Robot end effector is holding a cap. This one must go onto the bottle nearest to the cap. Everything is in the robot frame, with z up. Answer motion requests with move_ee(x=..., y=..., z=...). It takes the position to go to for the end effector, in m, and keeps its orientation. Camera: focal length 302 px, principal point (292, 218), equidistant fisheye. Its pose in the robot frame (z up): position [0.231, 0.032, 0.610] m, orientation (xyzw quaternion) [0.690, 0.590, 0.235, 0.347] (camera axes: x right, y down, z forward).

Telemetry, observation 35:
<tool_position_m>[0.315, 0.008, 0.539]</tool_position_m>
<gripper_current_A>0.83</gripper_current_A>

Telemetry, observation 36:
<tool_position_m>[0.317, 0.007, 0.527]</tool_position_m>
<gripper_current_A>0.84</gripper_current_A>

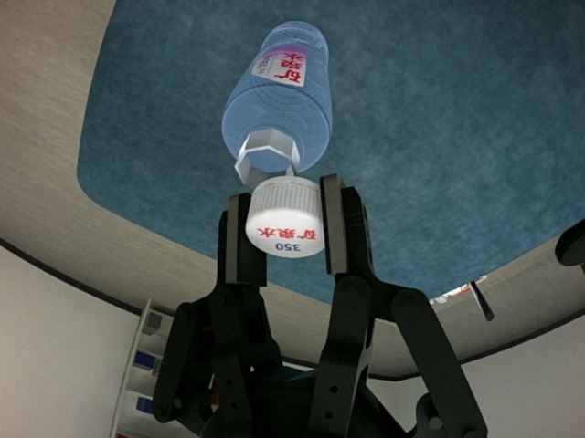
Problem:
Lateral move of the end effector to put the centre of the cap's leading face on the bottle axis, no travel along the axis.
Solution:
move_ee(x=0.309, y=-0.004, z=0.527)
